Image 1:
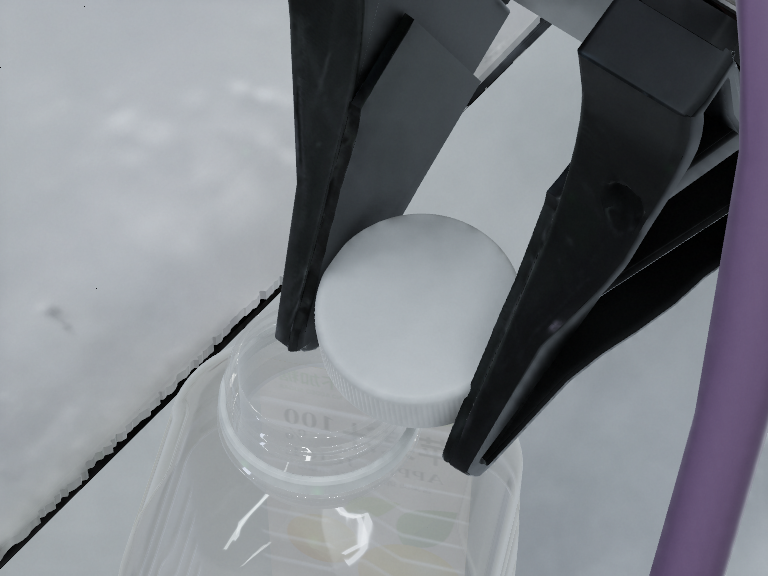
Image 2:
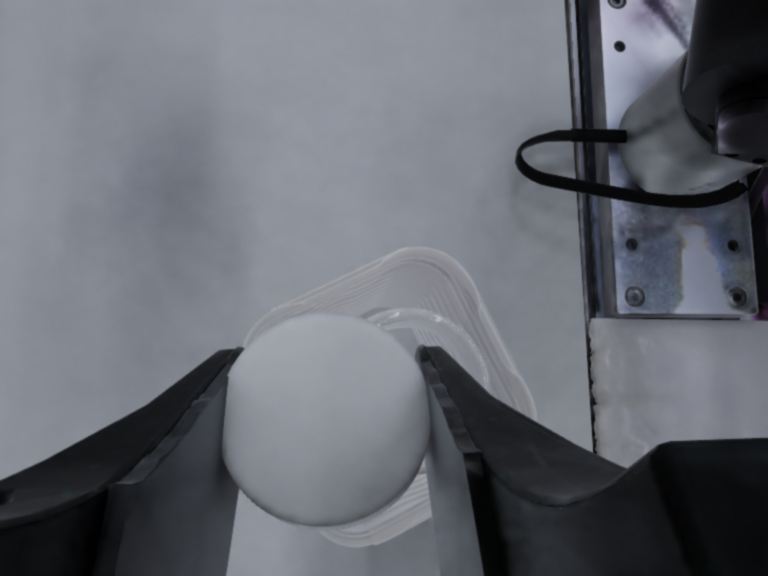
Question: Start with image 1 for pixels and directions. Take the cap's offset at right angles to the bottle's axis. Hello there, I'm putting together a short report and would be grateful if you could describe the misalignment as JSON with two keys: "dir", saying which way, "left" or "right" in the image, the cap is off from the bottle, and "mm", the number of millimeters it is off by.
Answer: {"dir": "right", "mm": 20.1}
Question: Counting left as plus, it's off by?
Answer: -20.1 mm
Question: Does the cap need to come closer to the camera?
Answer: No.
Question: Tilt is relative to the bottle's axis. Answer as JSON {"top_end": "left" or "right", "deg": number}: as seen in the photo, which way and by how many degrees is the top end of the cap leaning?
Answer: {"top_end": "left", "deg": 5}
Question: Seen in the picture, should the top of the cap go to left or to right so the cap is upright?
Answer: right
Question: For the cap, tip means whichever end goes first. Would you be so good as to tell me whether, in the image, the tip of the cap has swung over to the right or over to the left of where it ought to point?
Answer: It has swung 5° over to the right.
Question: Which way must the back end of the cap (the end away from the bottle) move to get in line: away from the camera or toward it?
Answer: Away from the camera
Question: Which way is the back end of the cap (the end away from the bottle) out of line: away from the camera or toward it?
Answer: Toward it
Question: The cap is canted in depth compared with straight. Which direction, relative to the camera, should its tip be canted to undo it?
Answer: Toward the camera
